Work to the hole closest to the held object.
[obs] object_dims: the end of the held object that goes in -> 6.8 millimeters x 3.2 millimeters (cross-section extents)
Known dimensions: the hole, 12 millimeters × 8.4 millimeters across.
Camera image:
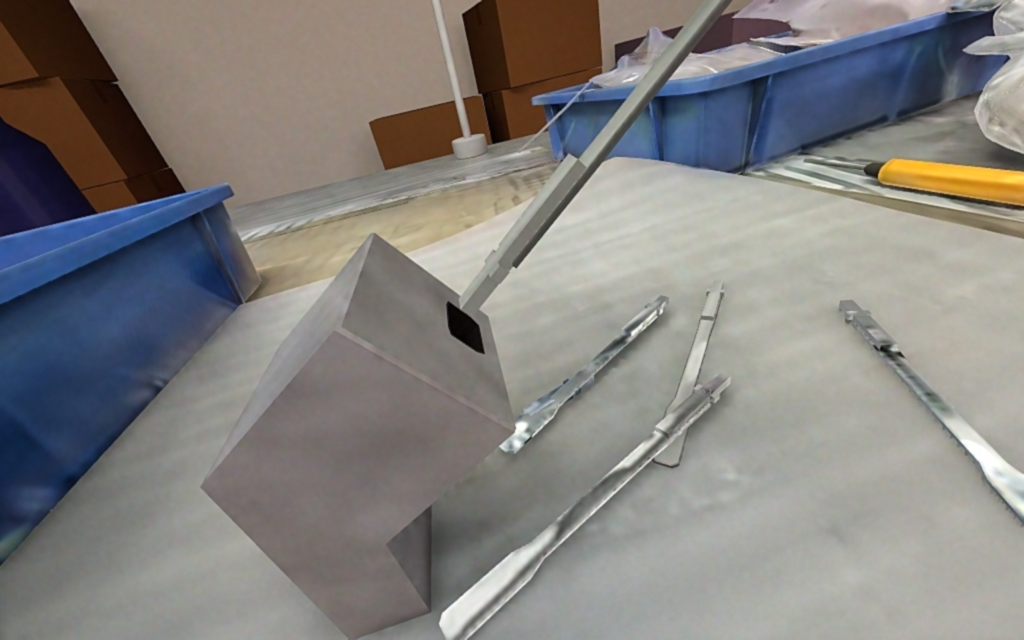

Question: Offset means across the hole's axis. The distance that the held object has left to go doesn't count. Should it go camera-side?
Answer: No.

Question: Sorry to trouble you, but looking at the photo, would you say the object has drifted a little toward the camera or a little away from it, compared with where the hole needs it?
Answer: toward

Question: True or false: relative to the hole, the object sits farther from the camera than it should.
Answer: False

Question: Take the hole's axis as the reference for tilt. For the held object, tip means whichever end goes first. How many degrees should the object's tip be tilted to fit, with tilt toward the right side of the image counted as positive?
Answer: -5°

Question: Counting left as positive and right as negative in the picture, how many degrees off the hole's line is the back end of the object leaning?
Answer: 5°

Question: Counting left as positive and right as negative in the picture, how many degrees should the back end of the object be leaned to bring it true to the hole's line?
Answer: -5°

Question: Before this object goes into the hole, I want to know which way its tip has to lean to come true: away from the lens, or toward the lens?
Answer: Toward the lens

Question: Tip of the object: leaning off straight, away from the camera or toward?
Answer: Away

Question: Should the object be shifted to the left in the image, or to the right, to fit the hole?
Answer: It should be shifted to the right.

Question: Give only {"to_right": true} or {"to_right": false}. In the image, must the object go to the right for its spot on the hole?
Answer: {"to_right": true}
